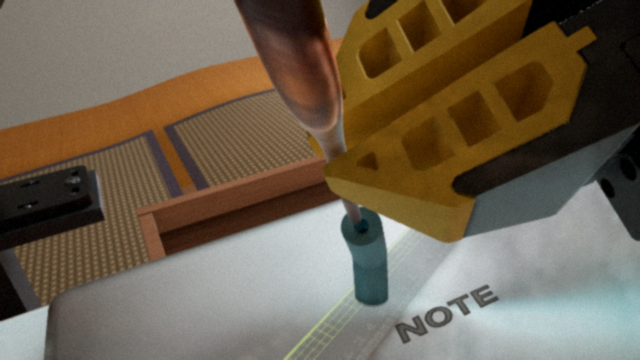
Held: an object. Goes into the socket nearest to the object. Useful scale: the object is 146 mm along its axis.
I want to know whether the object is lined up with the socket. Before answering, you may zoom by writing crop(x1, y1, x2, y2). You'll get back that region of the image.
crop(300, 180, 400, 280)
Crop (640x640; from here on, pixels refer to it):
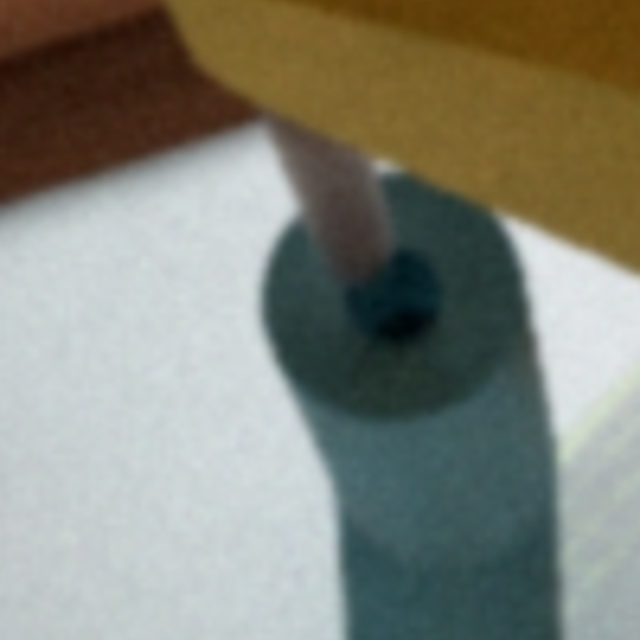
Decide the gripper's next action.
Move the object 1.3 mm right and 2.7 mm toward the camera. Then slide it straight in.
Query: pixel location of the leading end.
[358, 257]
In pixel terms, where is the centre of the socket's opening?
[392, 294]
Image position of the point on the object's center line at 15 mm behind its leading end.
[331, 176]
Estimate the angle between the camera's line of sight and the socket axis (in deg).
19°
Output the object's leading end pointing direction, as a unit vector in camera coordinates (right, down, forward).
[0.17, 0.39, 0.90]
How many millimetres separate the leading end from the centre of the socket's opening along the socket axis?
0.8 mm
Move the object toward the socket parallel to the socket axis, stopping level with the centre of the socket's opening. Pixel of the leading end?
[359, 261]
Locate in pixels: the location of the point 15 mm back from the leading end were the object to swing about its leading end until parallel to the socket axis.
[329, 173]
